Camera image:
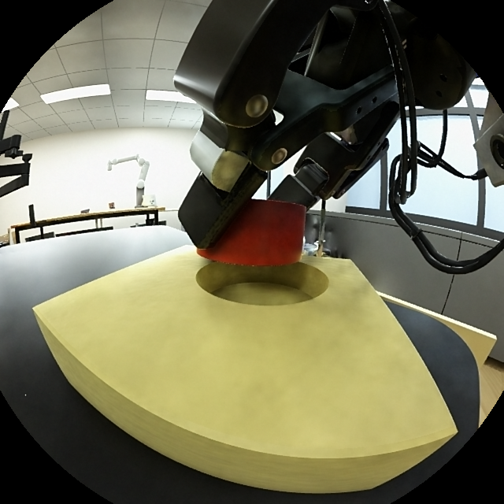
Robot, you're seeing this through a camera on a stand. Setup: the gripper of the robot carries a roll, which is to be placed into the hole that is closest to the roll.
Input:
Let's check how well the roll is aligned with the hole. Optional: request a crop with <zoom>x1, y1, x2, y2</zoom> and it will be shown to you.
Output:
<zoom>160, 90, 430, 360</zoom>
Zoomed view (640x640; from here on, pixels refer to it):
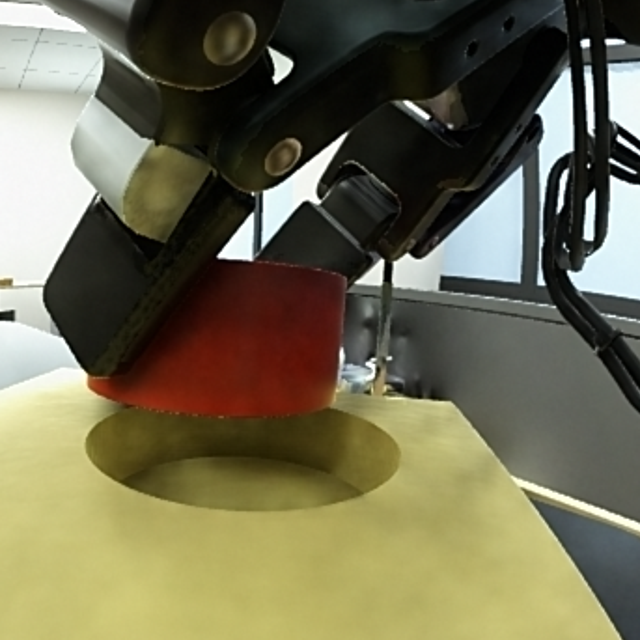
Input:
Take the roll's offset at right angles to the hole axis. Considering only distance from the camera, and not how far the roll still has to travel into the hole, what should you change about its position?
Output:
Move it closer to the camera
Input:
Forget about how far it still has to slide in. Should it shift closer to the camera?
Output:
Yes
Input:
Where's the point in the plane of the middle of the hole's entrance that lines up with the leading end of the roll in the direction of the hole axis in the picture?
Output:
[210, 401]
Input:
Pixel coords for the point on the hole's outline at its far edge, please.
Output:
[240, 395]
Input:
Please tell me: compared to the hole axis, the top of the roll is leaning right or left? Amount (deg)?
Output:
2.2 deg right
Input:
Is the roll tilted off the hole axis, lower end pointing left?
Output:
Yes
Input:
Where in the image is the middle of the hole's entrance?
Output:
[243, 435]
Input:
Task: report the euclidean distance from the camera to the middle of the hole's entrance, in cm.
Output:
7.9 cm
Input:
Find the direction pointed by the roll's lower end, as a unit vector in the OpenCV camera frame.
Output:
[-0.07, 0.98, 0.18]
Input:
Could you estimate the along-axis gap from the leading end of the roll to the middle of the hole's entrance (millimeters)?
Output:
3.4
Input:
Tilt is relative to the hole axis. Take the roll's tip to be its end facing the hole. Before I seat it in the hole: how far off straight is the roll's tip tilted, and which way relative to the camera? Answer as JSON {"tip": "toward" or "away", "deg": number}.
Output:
{"tip": "toward", "deg": 3.0}
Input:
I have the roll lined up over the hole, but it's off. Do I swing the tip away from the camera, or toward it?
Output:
Away from the camera.
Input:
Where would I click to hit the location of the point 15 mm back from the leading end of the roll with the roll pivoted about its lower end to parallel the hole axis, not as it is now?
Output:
[212, 314]
